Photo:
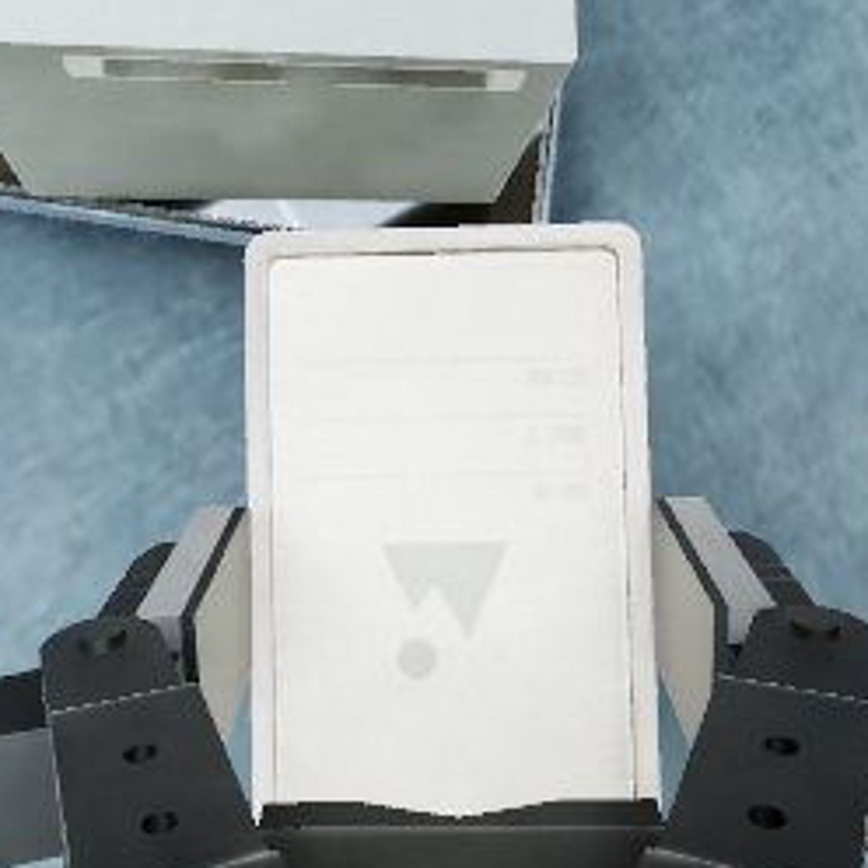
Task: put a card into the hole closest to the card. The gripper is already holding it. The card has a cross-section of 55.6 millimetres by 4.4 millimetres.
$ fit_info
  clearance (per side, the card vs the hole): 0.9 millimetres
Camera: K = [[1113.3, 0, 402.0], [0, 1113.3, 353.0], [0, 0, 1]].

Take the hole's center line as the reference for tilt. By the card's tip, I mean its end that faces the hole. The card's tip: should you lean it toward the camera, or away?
away

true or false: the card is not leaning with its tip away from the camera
true

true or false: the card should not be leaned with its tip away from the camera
false

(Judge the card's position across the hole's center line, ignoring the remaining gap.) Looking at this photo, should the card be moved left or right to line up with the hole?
It should be moved left.
